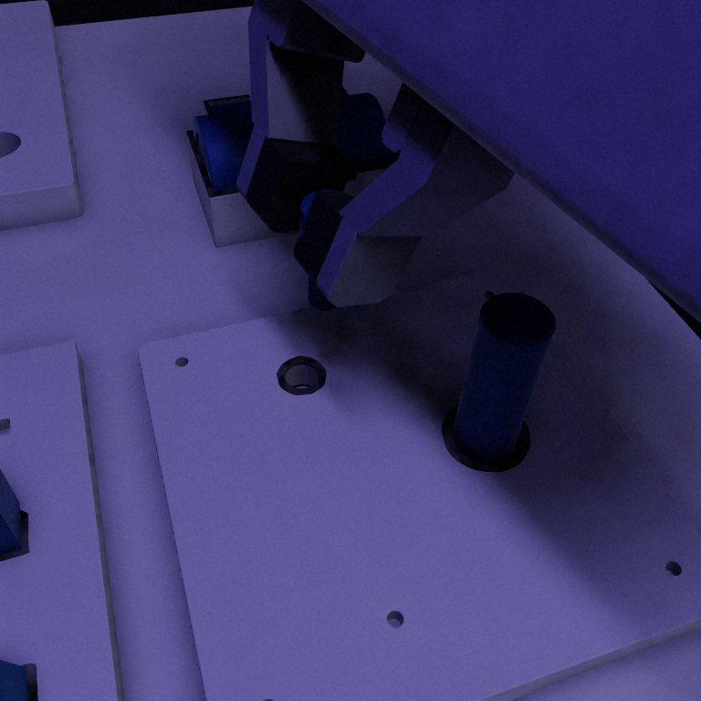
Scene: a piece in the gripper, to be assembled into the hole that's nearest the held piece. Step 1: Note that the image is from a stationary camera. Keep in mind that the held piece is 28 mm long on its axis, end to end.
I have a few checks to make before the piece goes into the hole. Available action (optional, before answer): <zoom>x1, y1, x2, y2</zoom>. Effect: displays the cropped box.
<zoom>240, 280, 400, 440</zoom>
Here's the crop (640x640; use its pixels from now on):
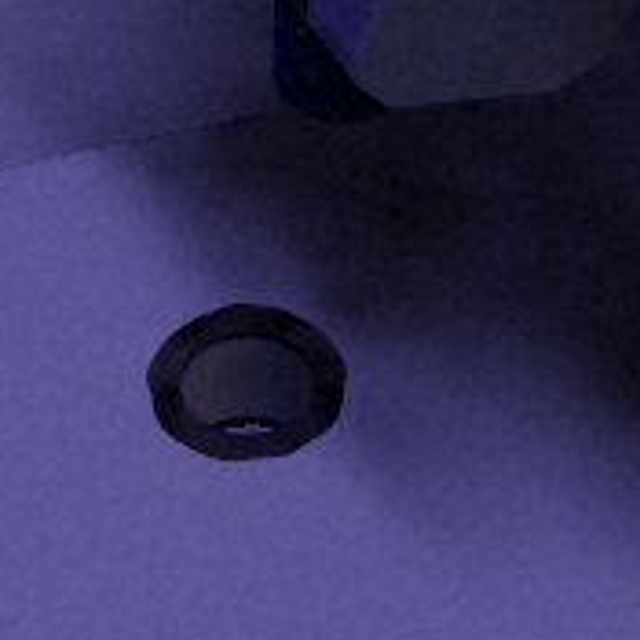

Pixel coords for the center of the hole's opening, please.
(247, 381)

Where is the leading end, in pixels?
(338, 79)

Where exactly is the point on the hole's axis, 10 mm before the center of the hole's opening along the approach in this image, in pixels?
(245, 277)

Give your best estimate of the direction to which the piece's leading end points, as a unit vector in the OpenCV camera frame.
[-0.07, 0.66, 0.75]

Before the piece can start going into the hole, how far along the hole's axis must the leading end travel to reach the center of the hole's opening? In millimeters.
23.7 mm

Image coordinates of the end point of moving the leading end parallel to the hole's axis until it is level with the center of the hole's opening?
(335, 341)

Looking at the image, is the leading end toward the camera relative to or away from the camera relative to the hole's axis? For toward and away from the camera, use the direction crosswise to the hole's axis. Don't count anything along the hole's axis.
Away

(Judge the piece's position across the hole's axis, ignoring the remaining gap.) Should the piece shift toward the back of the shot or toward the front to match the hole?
Toward the front

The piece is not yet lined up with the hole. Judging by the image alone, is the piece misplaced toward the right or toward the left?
Toward the right

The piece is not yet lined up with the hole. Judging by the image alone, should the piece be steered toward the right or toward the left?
Toward the left

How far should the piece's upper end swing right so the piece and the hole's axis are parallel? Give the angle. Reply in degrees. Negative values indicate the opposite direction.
-2
